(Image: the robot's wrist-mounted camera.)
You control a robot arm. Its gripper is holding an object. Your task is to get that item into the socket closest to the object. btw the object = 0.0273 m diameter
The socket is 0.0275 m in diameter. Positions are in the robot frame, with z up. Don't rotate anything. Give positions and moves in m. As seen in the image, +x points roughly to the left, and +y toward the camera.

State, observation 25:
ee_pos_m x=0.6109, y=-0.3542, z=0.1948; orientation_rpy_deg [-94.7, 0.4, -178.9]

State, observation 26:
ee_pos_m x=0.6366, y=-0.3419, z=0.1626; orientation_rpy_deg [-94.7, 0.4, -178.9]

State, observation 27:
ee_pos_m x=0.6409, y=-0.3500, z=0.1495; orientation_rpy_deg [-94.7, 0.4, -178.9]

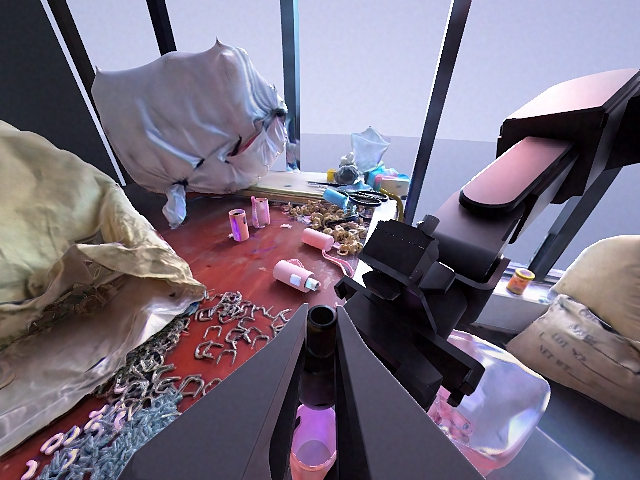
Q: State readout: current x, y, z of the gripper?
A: x=0.6409, y=-0.3500, z=0.1495
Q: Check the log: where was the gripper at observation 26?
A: x=0.6366, y=-0.3419, z=0.1626
